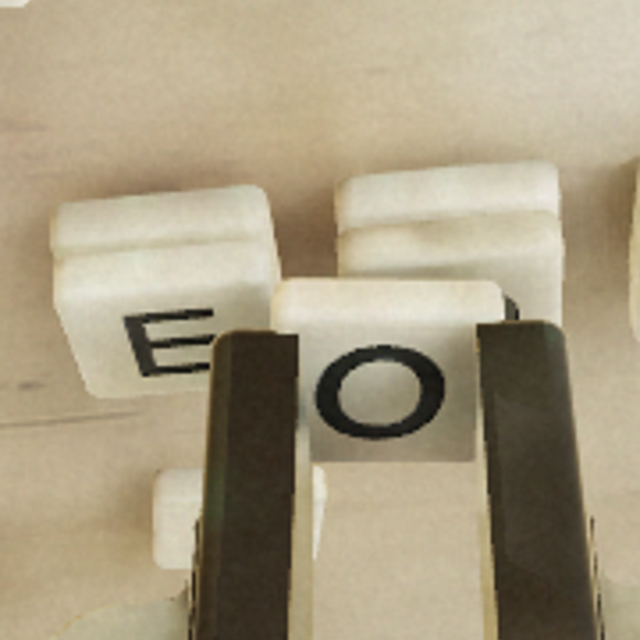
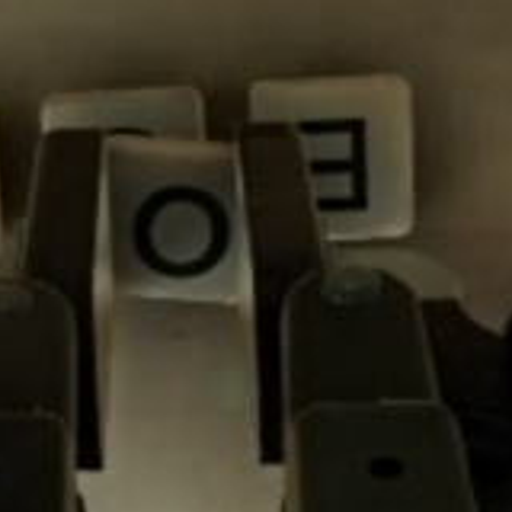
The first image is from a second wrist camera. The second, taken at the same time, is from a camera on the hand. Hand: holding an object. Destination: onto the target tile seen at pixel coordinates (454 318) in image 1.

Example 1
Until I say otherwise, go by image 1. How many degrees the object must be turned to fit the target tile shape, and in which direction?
8° counterclockwise
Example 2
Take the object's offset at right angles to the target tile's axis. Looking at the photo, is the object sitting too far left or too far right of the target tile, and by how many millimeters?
Too far left, 6.7 mm
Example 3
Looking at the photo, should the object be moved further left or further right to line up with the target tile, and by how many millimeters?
Further right, 6.7 mm
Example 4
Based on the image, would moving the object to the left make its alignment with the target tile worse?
Yes
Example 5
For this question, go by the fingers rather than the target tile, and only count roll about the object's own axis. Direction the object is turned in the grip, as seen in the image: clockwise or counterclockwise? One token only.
clockwise
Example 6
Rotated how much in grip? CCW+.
-6°
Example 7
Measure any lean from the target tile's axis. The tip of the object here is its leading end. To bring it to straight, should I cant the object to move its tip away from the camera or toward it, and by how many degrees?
Tip toward the camera, 14°
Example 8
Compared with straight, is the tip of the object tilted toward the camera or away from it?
The tip is tilted 14° away from the camera.
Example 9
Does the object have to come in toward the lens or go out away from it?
out
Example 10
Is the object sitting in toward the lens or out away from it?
in
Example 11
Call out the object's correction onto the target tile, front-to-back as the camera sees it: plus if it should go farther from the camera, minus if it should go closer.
+3.6 mm
